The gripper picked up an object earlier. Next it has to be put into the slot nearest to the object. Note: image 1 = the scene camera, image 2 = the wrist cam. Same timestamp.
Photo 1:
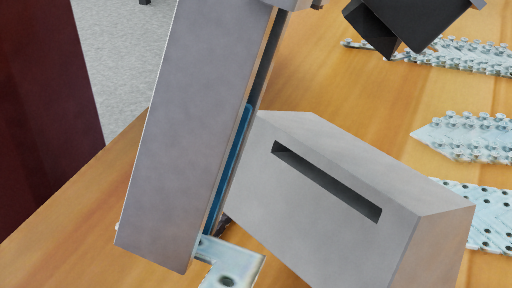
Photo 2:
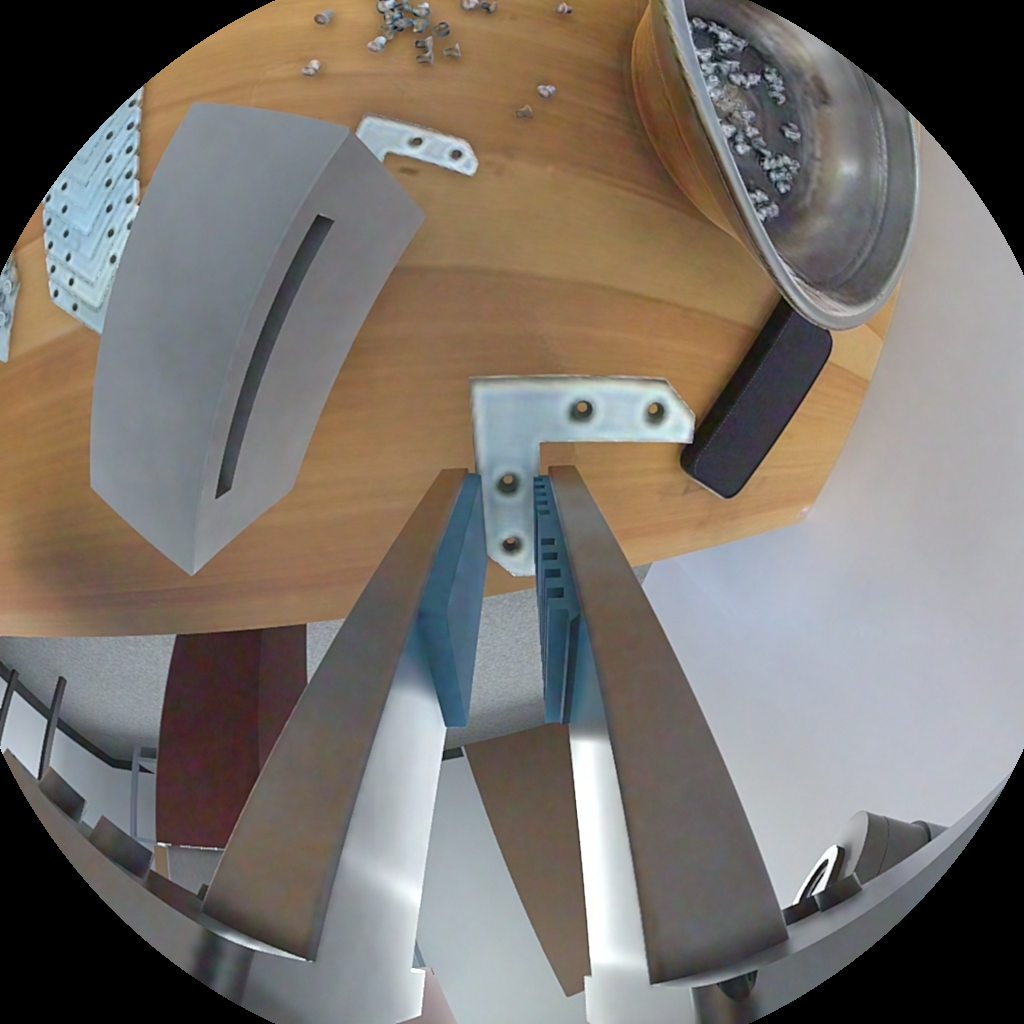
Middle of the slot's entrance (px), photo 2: [256, 368]

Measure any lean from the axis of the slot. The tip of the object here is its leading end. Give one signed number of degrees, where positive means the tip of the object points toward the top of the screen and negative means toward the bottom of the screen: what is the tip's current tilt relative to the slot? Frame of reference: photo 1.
-5

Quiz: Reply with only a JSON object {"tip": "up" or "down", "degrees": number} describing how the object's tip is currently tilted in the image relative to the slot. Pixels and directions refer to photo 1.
{"tip": "down", "degrees": 5}
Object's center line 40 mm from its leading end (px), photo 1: [145, 270]
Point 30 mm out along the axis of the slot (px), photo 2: [405, 456]
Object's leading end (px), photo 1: [266, 258]
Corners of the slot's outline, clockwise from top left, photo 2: [318, 212], [335, 220], [231, 489], [214, 501]

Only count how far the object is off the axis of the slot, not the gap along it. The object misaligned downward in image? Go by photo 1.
Yes
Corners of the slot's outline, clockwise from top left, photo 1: [274, 139], [383, 209], [376, 224], [270, 152]
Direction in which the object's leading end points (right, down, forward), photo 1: [0.83, 0.04, 0.56]
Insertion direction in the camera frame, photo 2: [-0.84, -0.50, -0.21]

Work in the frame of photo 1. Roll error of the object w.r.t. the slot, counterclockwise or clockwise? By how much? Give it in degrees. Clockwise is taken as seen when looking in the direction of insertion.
Counterclockwise, 1 degree
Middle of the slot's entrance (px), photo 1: [321, 178]
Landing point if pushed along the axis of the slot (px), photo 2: [337, 304]
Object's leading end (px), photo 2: [469, 377]
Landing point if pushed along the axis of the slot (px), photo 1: [328, 243]
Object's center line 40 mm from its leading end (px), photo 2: [609, 507]

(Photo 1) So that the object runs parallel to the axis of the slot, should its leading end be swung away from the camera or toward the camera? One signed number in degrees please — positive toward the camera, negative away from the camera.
-9
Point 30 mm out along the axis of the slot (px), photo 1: [261, 184]
